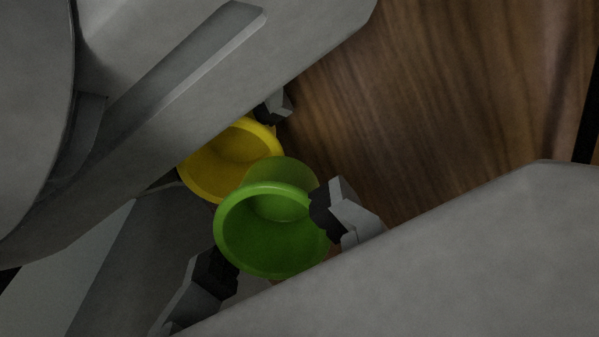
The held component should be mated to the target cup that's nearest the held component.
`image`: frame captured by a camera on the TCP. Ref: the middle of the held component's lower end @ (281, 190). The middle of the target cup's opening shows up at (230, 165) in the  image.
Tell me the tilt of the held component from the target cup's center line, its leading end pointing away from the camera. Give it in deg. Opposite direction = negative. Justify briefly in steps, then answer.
Leading end at (281, 190)
30 mm back along its center line: (273, 225)
If it were straight, that would be at (278, 232)
The difference has a component of 5.5 px nearer to the camera
At about 1.65 px/mm, that's 5.5 / 1.65 = 3.3 mm
Its rear end leans asin(3.3 / 30) = 6° that way, so its leading end points further from the camera
=> 6
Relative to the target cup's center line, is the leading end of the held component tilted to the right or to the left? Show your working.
Leading end at (281, 190)
30 mm back along its center line: (273, 225)
If it were straight, that would be at (278, 232)
The difference has a component of 6.4 px to the left
At about 2.27 px/mm, that's 6.4 / 2.27 = 2.8 mm
Its rear end leans asin(2.8 / 30) = 5° that way, so its leading end points to the right
=> Right
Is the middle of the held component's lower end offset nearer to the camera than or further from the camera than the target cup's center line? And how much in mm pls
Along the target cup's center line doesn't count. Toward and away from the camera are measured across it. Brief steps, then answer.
Leading end at (281, 190), target cup at (230, 165)
Gap along the axis ≈ 4.3 mm
Pushed straight in, it lands at (281, 185)
Its miss has a component of 11.7 px further from the camera
Scale that way ≈ 1.58 px/mm
Offset = 11.7 / 1.58 = 7.4 mm
=> 7.4 mm further
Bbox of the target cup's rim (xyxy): [184, 126, 274, 200]
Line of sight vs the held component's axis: 32 degrees
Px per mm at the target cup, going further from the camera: 1.6
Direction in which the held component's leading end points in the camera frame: [0.07, -0.47, 0.88]
